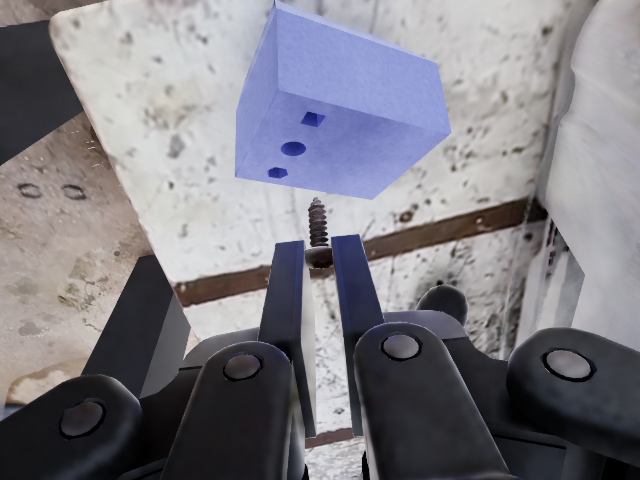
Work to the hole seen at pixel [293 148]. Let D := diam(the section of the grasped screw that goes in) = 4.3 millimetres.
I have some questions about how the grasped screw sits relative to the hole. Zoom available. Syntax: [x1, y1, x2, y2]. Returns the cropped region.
[200, 60, 410, 270]
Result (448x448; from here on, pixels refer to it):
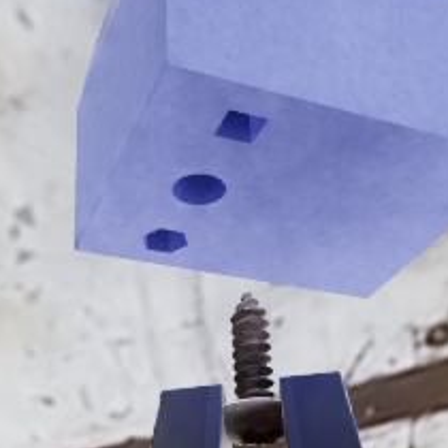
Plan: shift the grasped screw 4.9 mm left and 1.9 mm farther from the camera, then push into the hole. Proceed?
Yes. It's already straight, so go ahead.
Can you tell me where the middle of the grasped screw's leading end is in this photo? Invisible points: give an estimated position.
[247, 294]
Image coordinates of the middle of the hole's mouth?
[199, 189]
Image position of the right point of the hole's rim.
[226, 188]
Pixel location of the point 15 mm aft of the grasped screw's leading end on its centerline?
[255, 421]
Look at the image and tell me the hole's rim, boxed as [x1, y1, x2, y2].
[171, 173, 226, 204]
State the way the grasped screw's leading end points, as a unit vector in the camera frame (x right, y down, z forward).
[-0.06, -0.92, 0.38]
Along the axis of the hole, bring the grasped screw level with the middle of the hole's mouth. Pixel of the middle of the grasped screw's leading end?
[240, 178]
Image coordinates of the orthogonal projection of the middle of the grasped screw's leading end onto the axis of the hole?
[203, 304]
